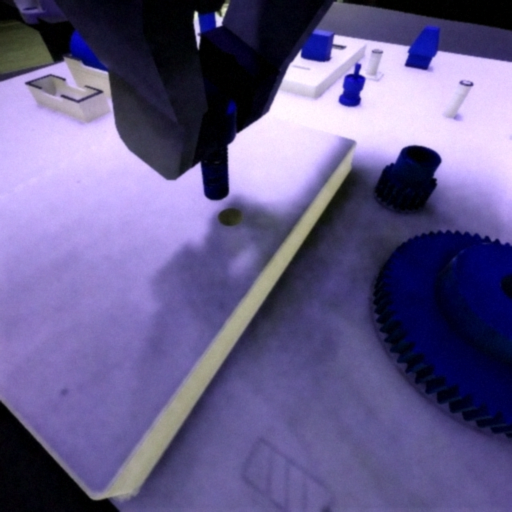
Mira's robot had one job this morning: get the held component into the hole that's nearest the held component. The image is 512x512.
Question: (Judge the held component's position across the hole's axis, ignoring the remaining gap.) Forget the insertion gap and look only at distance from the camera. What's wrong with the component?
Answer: Too far from the camera.
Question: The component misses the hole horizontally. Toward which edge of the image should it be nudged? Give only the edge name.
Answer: right
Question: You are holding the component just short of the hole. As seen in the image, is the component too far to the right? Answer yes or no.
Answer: No
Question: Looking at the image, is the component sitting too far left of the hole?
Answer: Yes
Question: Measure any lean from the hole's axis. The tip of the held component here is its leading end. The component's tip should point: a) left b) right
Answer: b
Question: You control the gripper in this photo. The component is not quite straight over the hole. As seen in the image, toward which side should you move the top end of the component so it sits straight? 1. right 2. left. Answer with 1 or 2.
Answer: 2
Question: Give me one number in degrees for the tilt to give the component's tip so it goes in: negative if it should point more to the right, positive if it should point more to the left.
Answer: -3°
